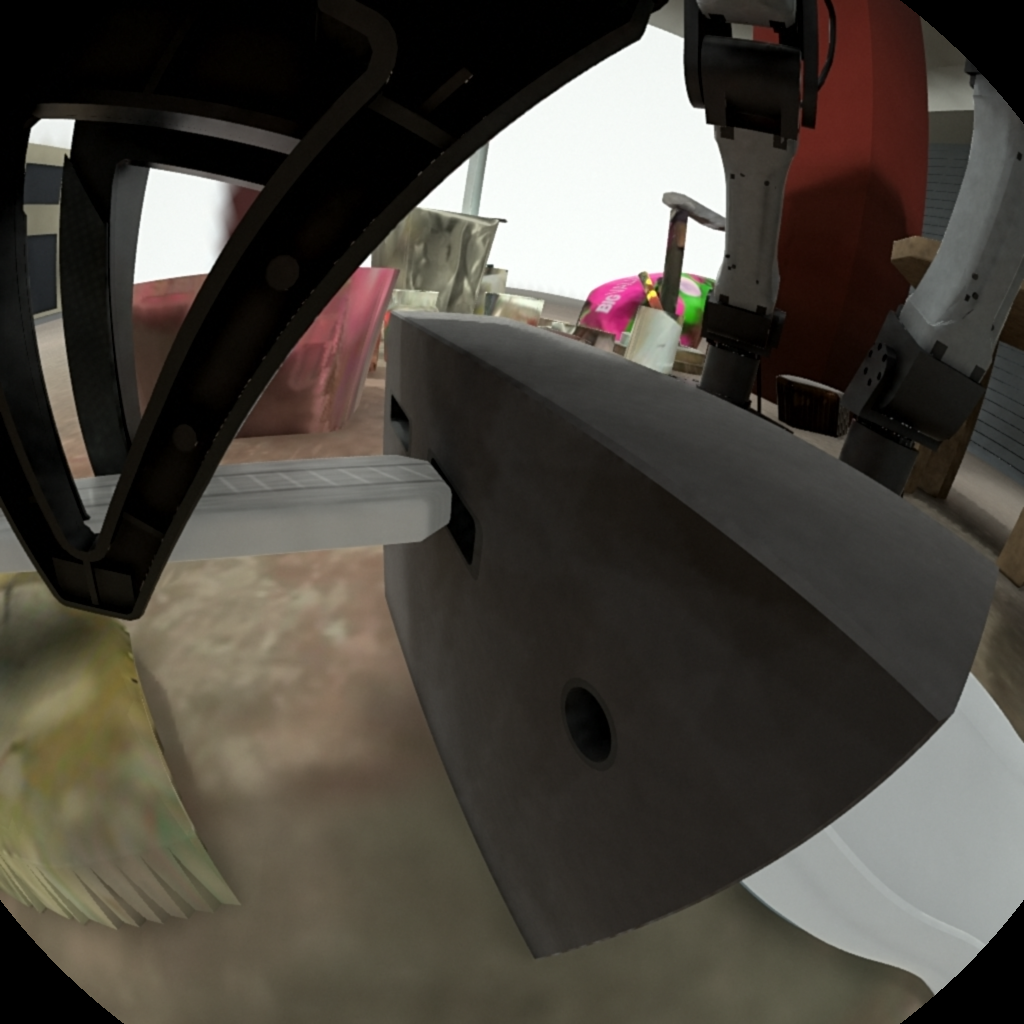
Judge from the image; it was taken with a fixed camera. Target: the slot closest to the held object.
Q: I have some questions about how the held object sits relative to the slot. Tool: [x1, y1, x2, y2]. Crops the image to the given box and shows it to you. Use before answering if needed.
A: [20, 260, 600, 840]
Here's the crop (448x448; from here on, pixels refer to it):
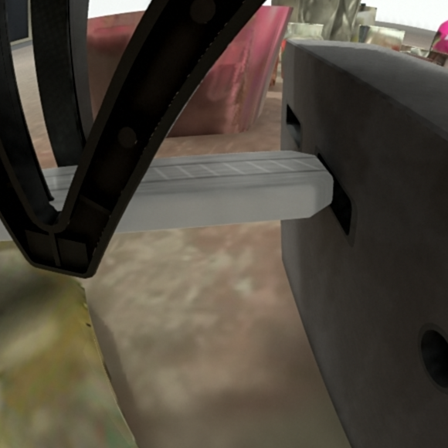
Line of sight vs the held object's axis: 75°

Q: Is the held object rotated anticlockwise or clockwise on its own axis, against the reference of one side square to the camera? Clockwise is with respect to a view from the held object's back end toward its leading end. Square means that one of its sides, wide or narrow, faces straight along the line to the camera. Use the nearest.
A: Clockwise

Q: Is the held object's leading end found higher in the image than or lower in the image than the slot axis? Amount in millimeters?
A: Higher, 2.3 mm

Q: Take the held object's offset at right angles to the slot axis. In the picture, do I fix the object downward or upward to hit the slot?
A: Fix it downward in the picture.

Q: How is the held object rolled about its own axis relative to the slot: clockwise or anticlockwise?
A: Anticlockwise

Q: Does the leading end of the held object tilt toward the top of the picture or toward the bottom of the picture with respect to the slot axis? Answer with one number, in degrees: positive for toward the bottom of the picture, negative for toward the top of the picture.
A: 1
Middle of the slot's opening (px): (331, 190)

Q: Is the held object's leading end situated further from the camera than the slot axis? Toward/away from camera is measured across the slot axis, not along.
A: Yes
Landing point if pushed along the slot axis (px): (327, 178)

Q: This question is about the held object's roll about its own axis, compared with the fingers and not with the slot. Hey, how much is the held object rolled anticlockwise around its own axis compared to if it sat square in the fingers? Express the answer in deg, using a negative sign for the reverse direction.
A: 5

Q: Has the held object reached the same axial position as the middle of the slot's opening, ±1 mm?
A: Yes
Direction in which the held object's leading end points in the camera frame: [0.91, -0.07, 0.41]
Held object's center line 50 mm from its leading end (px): (77, 196)
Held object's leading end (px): (324, 178)
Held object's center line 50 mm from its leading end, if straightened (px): (77, 202)
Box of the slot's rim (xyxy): [315, 150, 352, 239]
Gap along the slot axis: 0.6 mm
